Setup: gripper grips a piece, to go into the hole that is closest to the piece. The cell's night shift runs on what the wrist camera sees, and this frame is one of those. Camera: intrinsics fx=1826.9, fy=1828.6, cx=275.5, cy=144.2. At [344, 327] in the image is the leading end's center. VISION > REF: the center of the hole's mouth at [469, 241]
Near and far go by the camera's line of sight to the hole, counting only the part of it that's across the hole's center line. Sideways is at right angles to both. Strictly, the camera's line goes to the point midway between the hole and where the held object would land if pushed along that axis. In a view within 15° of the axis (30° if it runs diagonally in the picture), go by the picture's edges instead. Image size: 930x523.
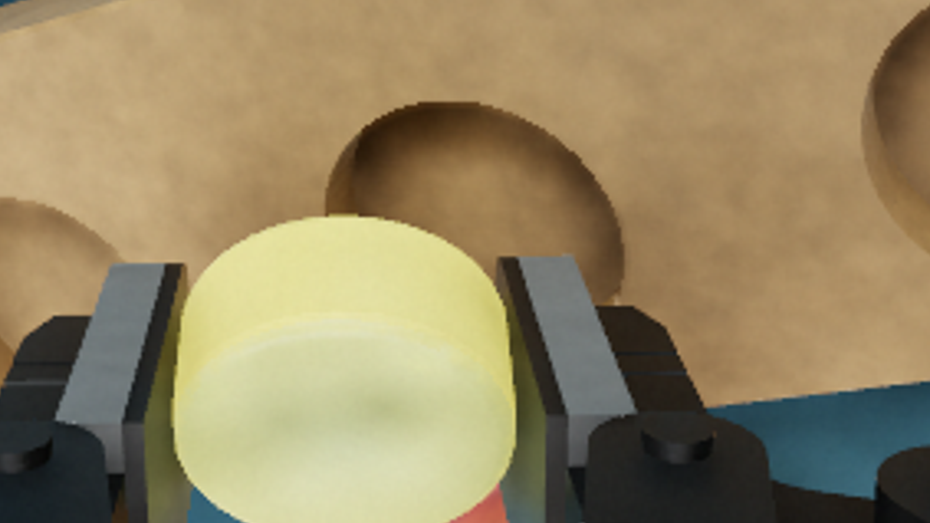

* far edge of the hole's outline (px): [402, 344]
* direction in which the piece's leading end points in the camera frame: [0.03, -0.65, 0.76]
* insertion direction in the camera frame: [0.38, -0.44, 0.81]
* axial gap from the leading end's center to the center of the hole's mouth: 1.9 cm
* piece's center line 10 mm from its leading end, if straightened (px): [302, 389]
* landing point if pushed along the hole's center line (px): [412, 226]
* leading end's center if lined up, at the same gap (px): [406, 345]
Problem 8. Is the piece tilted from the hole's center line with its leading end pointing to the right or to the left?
left
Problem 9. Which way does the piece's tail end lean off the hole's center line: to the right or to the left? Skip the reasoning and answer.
right
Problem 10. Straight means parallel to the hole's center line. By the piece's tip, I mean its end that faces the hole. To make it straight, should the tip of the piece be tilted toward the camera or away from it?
The tip should be tilted 3° away from the camera.
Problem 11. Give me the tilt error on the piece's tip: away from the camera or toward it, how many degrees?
Toward the camera, 3°
